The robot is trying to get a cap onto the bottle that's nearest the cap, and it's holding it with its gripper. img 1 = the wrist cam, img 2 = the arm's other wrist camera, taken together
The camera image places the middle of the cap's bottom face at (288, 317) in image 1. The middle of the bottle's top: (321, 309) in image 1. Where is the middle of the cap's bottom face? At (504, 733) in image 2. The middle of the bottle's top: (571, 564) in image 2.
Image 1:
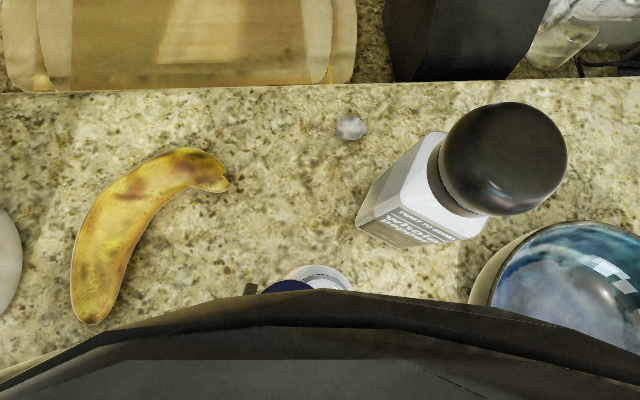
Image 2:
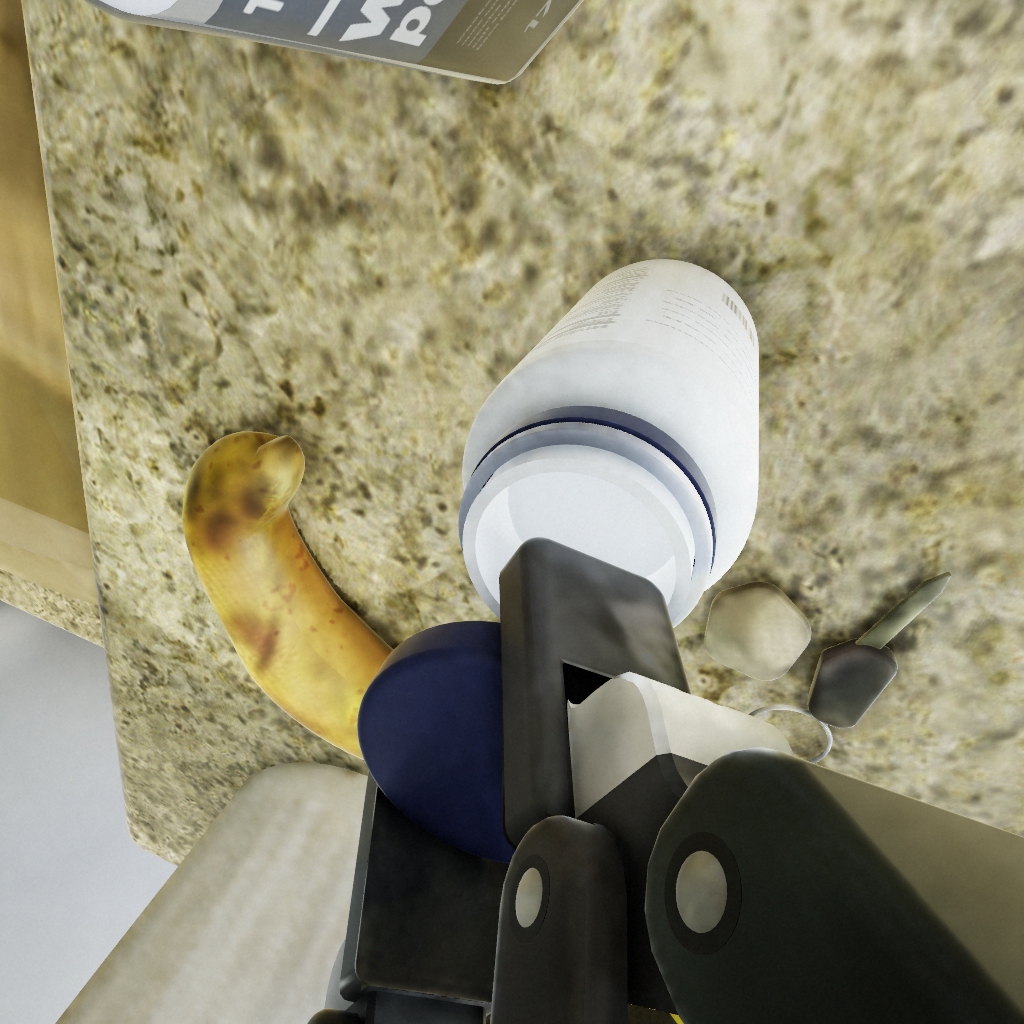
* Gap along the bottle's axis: 16 mm
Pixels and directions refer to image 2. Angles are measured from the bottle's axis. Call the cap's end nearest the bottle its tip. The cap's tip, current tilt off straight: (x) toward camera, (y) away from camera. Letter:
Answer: y
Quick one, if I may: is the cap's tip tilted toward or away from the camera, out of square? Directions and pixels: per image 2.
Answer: Away
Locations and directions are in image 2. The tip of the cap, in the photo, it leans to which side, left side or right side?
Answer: left
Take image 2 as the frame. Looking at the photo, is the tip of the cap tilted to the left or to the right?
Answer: To the left.
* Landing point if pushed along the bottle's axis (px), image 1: (288, 313)
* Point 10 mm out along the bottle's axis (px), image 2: (554, 606)
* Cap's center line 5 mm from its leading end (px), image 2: (495, 761)
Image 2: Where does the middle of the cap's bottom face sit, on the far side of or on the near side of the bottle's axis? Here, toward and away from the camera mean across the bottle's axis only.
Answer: Far side
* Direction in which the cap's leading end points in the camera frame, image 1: [-0.15, 0.16, 0.98]
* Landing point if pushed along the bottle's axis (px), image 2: (536, 655)
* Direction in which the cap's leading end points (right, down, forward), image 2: [0.25, -0.47, 0.85]
